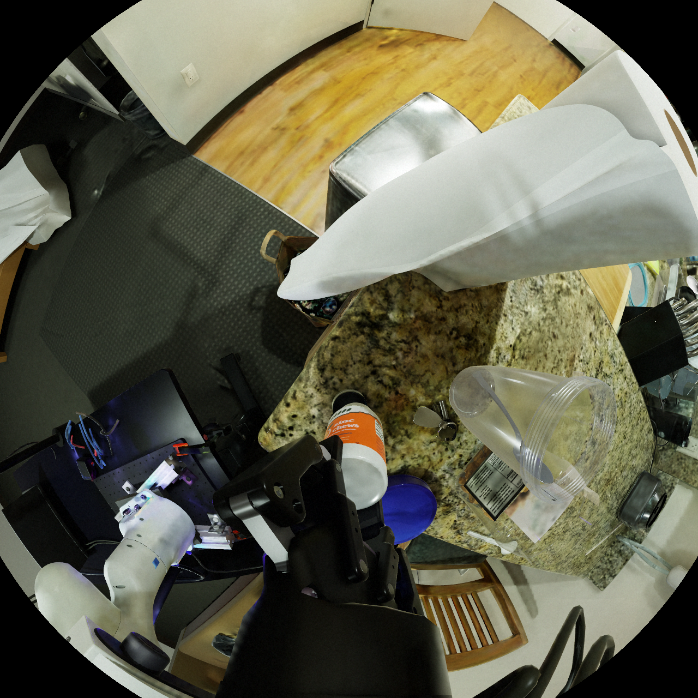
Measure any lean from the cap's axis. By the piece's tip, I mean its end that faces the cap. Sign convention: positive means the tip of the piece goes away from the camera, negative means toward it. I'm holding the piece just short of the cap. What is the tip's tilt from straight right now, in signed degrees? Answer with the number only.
-2
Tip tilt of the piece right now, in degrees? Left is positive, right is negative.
-11°
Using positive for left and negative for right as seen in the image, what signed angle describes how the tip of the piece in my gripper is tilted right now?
-11°
